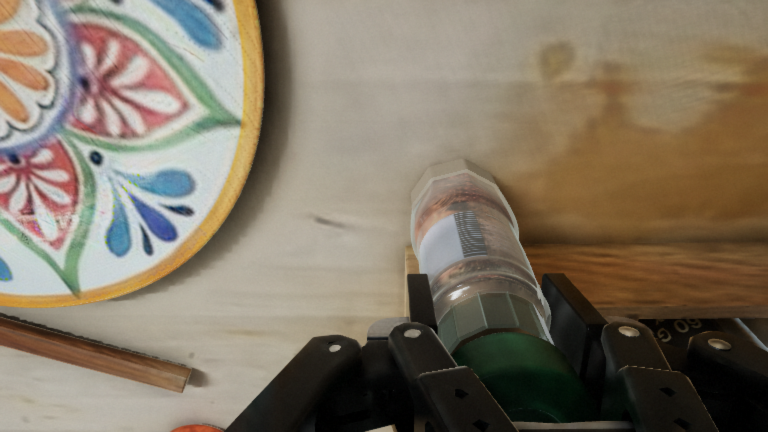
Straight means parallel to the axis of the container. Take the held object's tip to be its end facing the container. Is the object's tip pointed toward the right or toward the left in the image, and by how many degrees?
Toward the left, 2°

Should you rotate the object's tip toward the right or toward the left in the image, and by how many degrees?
Toward the right, 2°

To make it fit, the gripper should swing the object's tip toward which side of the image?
Right

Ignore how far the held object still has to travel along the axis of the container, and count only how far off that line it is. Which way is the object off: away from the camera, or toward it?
away

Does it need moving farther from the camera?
No.

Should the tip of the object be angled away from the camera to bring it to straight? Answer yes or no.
no

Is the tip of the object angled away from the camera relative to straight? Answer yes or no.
yes
